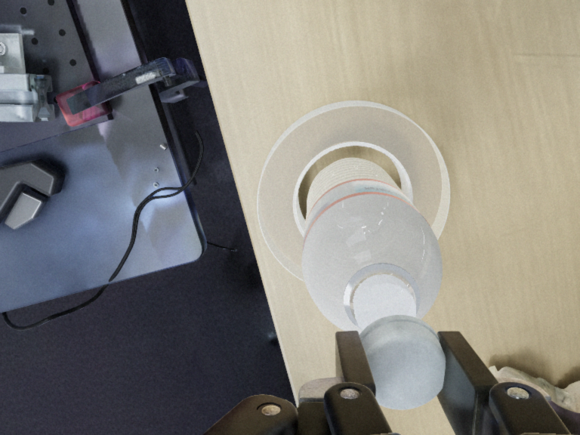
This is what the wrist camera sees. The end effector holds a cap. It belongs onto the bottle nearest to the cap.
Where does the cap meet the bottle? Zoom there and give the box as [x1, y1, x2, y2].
[280, 235, 480, 435]
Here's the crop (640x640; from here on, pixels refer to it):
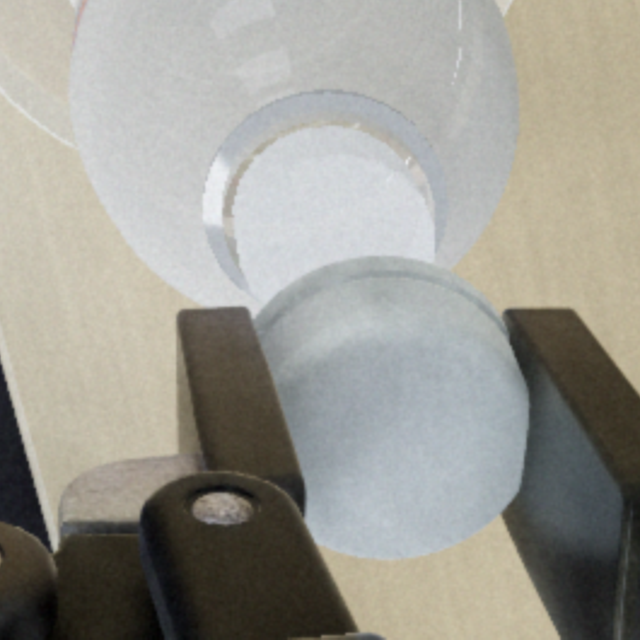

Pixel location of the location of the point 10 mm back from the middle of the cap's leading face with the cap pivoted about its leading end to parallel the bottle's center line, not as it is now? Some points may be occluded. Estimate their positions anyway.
[389, 430]

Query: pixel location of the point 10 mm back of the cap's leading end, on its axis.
[392, 438]

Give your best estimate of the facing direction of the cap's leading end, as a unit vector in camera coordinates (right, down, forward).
[0.02, -0.33, 0.94]

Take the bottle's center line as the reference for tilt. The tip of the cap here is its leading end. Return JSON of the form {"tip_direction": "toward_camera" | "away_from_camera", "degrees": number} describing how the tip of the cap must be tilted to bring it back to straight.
{"tip_direction": "away_from_camera", "degrees": 5}

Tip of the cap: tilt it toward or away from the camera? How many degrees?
Away, 5°

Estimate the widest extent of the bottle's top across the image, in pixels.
197 px

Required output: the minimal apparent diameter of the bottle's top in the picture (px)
180 px

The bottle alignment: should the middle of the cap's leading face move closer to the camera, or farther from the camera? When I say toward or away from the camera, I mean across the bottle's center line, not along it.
Closer

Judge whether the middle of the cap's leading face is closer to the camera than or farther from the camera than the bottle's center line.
Farther

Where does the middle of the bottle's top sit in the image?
[336, 246]

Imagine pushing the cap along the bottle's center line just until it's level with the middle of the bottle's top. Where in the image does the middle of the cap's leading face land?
[343, 277]

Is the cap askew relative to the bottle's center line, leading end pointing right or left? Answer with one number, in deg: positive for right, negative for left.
0
